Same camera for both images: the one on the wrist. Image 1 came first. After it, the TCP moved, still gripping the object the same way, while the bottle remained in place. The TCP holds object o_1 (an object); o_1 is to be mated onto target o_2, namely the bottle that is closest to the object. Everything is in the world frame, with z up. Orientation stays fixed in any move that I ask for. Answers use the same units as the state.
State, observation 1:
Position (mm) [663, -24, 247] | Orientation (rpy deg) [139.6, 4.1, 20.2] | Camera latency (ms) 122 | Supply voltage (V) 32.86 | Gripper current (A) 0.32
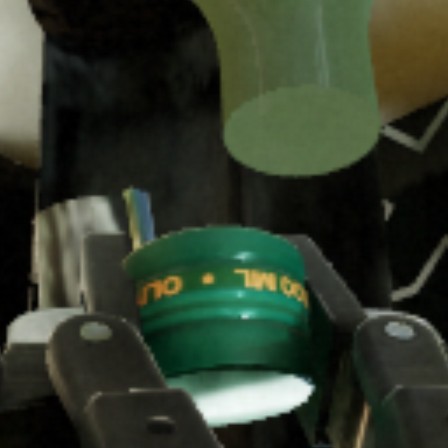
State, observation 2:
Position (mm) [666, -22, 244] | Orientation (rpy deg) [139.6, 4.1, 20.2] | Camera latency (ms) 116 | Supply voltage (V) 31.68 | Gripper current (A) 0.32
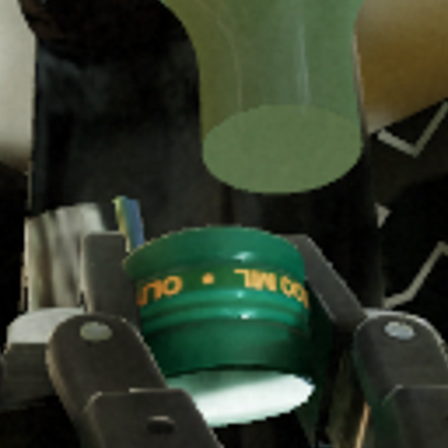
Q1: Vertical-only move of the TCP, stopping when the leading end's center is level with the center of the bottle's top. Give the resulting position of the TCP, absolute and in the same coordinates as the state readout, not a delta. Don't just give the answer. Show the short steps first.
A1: Now at [666, -22, 244]
Move by [0, 0, -11]
x: 666 + 0 = 666
y: -22 + 0 = -22
z: 244 - 11 = 233
=> [666, -22, 233]

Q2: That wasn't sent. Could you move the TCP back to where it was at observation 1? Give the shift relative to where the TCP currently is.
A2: [-3, -2, 3]
